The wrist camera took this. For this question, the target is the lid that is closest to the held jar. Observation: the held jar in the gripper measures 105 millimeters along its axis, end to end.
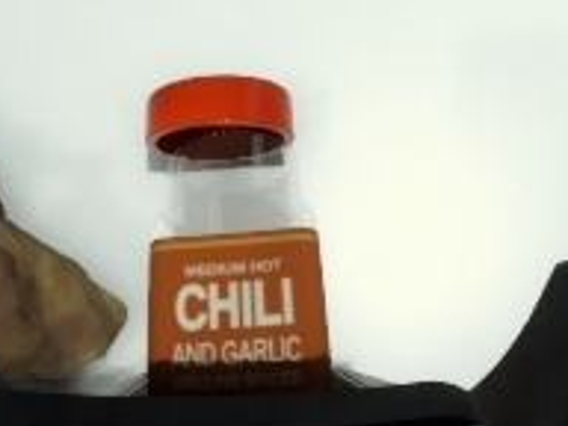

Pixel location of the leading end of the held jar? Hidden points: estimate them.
[234, 165]

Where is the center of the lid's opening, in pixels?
[220, 143]

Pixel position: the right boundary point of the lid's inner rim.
[285, 140]

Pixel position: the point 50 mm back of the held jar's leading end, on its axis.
[241, 331]

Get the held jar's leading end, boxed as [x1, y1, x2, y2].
[169, 130, 299, 195]

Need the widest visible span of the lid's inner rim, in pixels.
131 px

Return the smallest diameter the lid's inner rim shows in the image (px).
34 px

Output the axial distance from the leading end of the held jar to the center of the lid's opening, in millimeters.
6.9 mm

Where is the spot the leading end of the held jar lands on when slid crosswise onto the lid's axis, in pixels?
[220, 166]

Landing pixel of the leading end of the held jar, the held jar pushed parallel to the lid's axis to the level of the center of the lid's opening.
[233, 143]

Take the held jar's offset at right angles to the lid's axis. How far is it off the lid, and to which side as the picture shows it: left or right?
3.9 mm to the right

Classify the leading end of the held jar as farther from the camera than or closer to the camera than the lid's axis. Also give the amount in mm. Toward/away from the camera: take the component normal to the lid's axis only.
Can't tell exactly from this view: somewhere between 4.0 mm closer and 10.0 mm farther. A closer look or another angle would help.

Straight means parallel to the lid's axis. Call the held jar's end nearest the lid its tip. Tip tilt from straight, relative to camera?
17° away from the camera.
